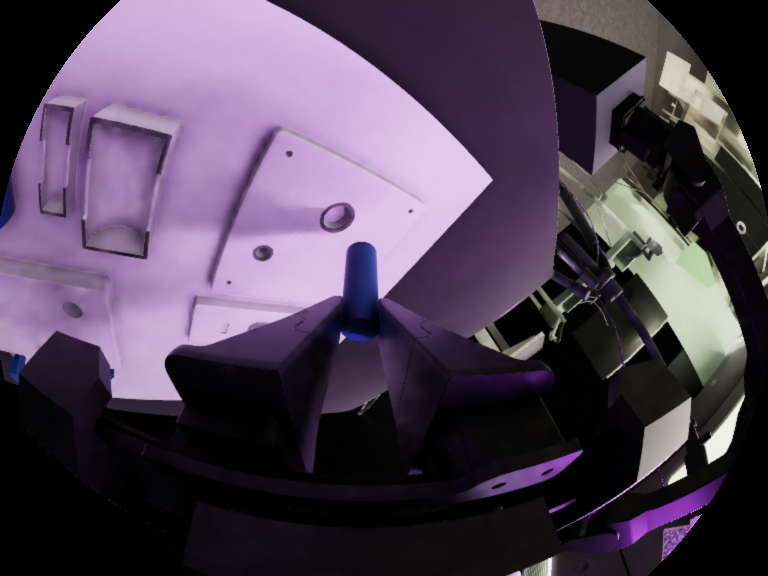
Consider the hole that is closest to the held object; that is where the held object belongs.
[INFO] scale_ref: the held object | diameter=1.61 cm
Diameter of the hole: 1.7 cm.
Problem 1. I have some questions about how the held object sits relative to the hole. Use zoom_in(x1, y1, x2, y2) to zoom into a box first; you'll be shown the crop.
zoom_in(250, 180, 460, 390)
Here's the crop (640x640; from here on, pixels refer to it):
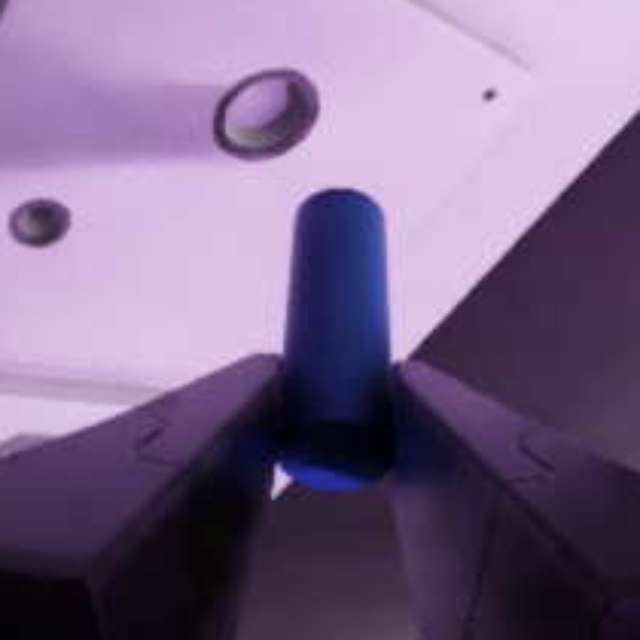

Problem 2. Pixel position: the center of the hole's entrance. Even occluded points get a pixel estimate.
(266, 116)

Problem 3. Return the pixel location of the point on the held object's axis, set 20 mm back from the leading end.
(337, 303)

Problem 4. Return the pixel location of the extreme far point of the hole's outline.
(282, 144)

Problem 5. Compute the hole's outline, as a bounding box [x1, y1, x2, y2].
[224, 79, 308, 151]

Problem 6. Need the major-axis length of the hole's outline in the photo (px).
89

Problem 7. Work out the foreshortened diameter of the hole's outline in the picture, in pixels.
66

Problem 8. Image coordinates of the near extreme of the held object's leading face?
(325, 187)

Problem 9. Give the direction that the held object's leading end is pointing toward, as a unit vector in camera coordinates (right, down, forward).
[-0.04, -0.72, 0.69]

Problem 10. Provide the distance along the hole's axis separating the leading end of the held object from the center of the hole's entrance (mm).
29

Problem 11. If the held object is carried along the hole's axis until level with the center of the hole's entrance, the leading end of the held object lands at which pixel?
(286, 123)

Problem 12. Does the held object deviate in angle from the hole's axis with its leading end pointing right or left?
Right

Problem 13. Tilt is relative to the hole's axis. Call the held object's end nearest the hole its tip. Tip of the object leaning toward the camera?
No

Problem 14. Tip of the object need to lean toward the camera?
Yes

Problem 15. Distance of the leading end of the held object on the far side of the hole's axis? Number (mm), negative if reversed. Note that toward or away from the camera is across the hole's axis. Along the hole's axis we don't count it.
4
